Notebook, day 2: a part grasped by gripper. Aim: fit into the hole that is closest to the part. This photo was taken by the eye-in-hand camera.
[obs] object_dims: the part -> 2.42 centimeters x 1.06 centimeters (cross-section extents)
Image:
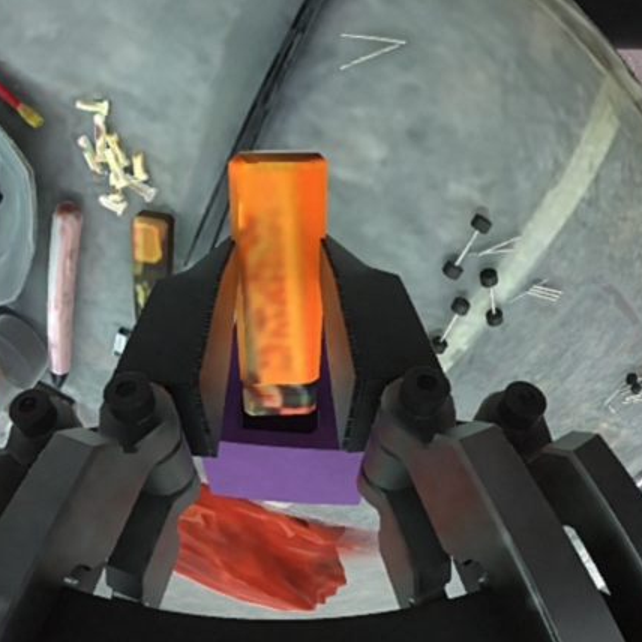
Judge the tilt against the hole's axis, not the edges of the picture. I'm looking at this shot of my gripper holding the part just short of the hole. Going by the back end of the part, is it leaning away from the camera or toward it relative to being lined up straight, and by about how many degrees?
Away from the camera, 6°
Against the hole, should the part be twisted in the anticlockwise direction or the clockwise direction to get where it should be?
clockwise
